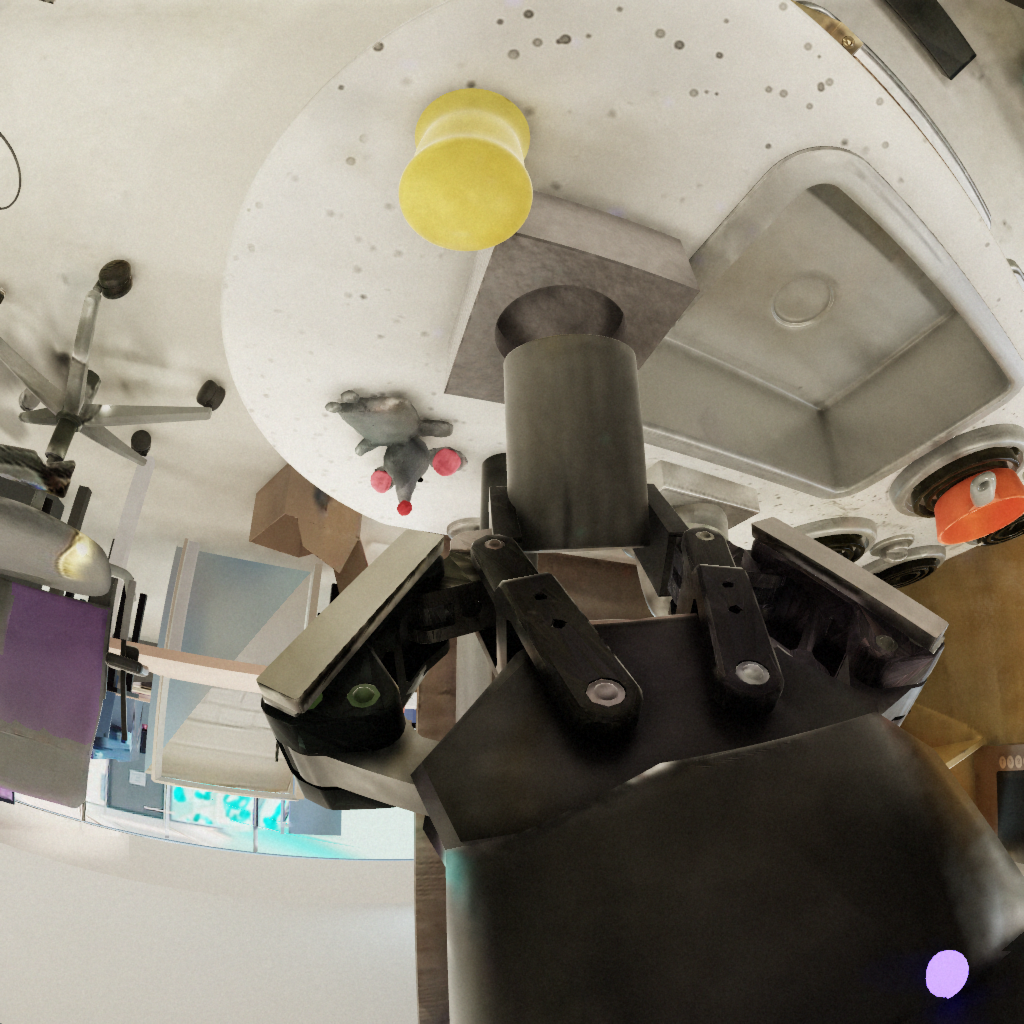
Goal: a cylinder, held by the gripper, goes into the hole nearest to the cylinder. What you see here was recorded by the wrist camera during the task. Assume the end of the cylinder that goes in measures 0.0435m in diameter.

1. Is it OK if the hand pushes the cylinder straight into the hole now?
Not yet. Swing the cylinder's back end 20° nearer to the camera, pivoting on its leading end. Move the cylinder 1.9 mm to the left. Then slide it straight in.
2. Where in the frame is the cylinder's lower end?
[569, 361]
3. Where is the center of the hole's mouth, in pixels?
[561, 335]
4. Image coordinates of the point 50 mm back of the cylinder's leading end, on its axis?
[579, 512]
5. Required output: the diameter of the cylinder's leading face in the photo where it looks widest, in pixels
132 px
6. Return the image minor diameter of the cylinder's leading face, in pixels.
50 px
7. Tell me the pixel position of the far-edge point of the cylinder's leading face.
[571, 383]
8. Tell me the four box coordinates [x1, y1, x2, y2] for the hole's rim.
[494, 285, 627, 377]
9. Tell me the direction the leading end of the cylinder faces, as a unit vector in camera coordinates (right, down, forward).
[-0.04, -0.99, 0.10]
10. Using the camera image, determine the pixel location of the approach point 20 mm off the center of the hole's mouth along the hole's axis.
[565, 379]
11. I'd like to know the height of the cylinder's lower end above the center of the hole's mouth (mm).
12.1 mm
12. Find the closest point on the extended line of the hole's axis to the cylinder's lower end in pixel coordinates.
[563, 361]
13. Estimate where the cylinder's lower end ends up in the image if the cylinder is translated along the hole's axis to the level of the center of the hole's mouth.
[567, 335]
